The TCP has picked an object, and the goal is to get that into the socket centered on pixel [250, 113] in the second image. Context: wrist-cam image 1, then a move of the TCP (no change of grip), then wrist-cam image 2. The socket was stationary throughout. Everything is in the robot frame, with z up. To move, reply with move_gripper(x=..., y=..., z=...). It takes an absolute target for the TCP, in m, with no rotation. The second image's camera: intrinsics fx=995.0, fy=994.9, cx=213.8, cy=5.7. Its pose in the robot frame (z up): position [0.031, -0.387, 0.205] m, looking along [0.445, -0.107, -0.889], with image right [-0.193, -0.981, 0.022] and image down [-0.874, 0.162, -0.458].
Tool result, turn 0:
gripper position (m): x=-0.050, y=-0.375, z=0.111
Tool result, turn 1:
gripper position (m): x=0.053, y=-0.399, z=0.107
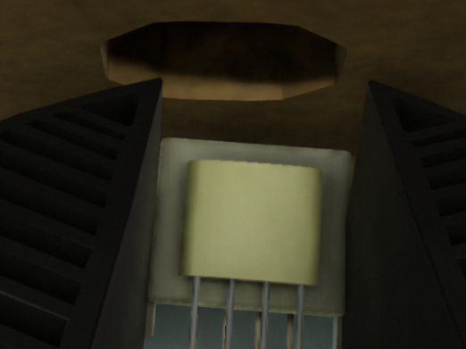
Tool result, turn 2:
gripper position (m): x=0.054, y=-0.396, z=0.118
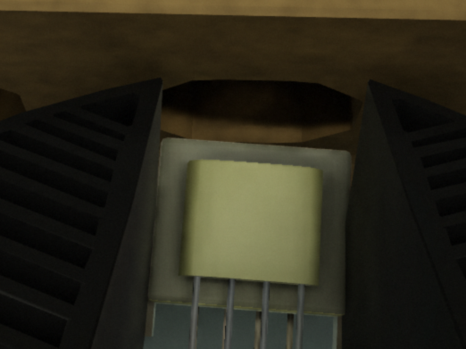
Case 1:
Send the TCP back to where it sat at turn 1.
move_gripper(x=0.053, y=-0.399, z=0.107)

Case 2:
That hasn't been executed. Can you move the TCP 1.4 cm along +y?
move_gripper(x=0.054, y=-0.382, z=0.118)

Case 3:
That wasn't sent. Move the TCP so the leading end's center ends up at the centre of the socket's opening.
move_gripper(x=0.057, y=-0.396, z=0.118)
